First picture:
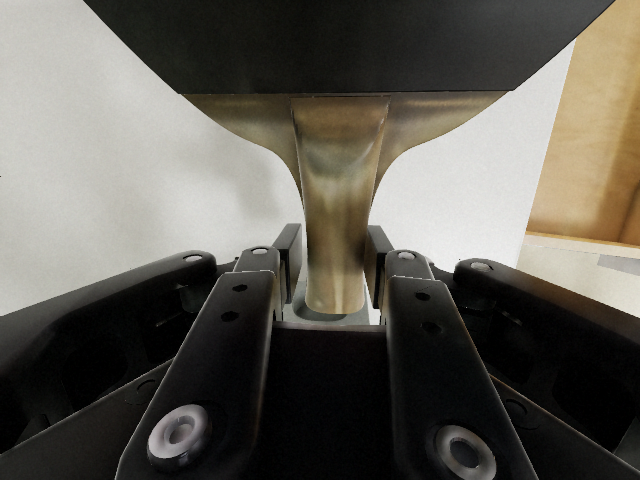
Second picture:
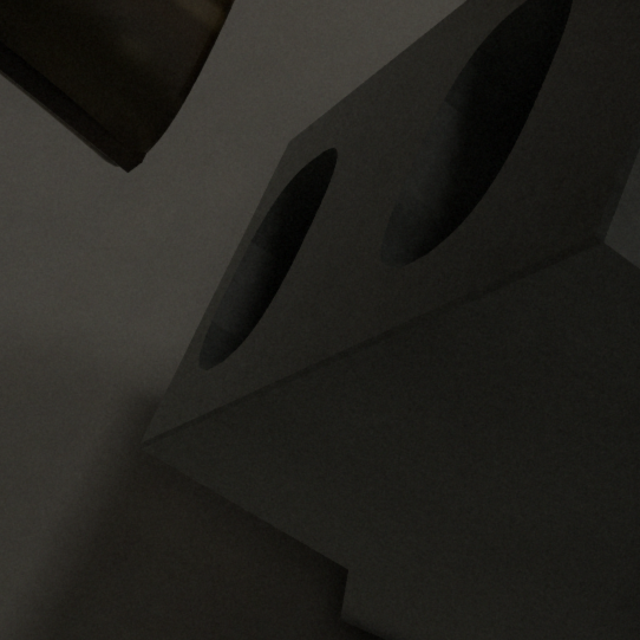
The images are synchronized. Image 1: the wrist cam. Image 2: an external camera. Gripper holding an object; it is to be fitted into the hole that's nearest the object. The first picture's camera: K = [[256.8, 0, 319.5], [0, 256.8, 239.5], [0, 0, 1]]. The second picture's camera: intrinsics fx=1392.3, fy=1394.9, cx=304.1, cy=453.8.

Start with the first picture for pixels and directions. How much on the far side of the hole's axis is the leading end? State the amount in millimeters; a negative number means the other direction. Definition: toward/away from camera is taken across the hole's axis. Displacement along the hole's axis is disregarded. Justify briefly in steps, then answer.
The first picture: leading end at (334, 299), hole at (320, 303)
The second picture: leading end at (185, 71), hole at (266, 258)
Let g be the gap along the axis, d the offset away from the first picture's camera, and s the offset to the right in the first picture
s ≈ 8.1 mm
In the first picture it looks 2.7 mm out along the axis: 0.62 g + 0.78 d - 0.03 s = 2.7
In the second picture it looks 22.5 mm out along the axis: 0.97 g + 0.21 d + 0.11 s = 22.5
Solving: g = 25.9 mm, d = -16.8 mm
=> -16.8
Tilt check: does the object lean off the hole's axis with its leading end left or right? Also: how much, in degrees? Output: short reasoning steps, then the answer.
Leading end at (334, 299)
50 mm back along its center line: (336, 229)
If it were straight, that would be at (339, 224)
The difference has a component of 2.8 px left
At about 2.32 px/mm, that's 2.8 / 2.32 = 1.2 mm
Its back end leans asin(1.2 / 50) = 1° that way, so its leading end points right
=> Right, 1 deg
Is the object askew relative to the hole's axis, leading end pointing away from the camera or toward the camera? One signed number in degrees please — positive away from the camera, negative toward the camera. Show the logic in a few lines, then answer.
If it were straight, the object would be seen about 39° from end-on
It's seen about 36° from end-on
Its back end leans 39 - 36 = 3° toward the camera, so its leading end points away from the camera
=> 3
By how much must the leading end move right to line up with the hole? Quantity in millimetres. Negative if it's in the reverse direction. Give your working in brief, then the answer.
Leading end at (334, 299), hole at (320, 303)
Gap along the axis ≈ 25.7 mm
Pushed straight in, it lands at (332, 326)
Its miss has a component of 12.6 px right
Scale that way ≈ 1.56 px/mm
Offset = 12.6 / 1.56 = 8.1 mm
=> -8.1
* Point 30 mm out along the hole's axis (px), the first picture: (321, 271)
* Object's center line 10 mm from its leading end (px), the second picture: (123, 26)
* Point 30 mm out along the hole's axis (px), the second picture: (93, 144)
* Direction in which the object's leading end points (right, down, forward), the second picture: [0.79, 0.48, 0.39]
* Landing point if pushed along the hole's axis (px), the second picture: (339, 178)
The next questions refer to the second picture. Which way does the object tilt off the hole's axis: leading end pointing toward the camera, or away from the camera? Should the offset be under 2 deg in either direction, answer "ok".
Away
